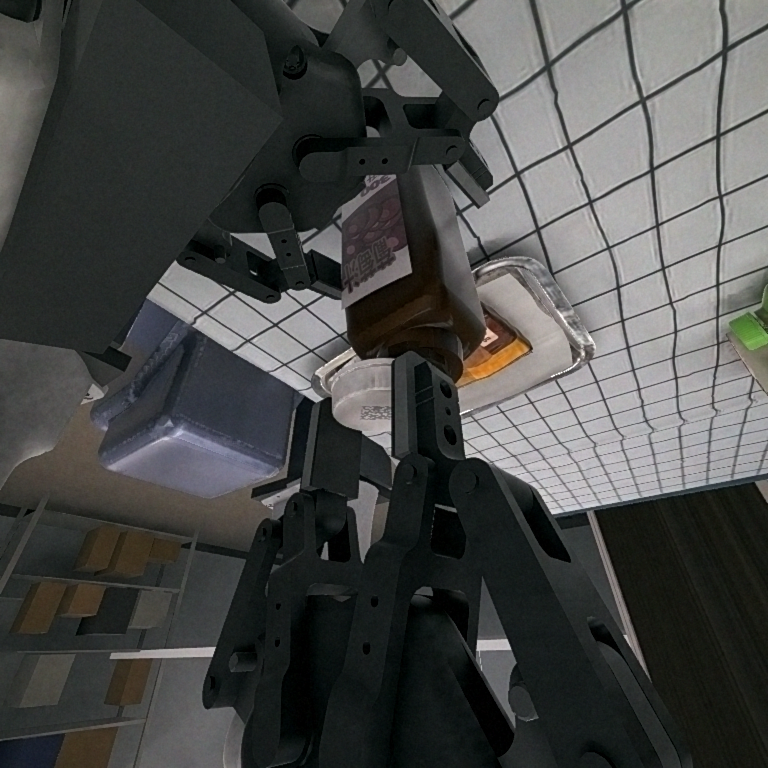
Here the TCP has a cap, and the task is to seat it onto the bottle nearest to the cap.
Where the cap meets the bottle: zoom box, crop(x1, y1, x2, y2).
crop(270, 230, 540, 500)
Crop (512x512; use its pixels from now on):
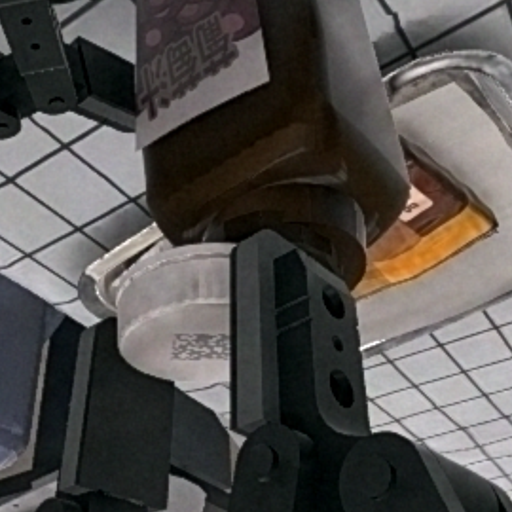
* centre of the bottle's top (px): (271, 285)
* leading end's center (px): (209, 293)
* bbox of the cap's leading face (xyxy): [117, 242, 301, 333]
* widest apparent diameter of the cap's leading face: 185 px
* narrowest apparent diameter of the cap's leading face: 91 px
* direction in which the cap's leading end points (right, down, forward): [-0.05, -0.87, 0.49]
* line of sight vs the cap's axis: 60.6°
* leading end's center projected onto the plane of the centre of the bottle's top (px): (208, 255)
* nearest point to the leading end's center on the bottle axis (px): (273, 322)
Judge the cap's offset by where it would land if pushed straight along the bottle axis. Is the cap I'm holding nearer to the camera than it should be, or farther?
It's nearer than it should be.
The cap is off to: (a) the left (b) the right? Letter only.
a
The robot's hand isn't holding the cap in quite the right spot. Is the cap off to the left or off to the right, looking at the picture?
It's off to the left.
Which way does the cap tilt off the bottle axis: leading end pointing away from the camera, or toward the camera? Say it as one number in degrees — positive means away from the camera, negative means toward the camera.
-6.1
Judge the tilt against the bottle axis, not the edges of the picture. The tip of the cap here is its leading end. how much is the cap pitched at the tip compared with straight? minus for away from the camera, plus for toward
+6.1°
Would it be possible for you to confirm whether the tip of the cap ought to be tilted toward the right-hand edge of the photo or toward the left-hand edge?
It ought to be tilted toward the right-hand edge.
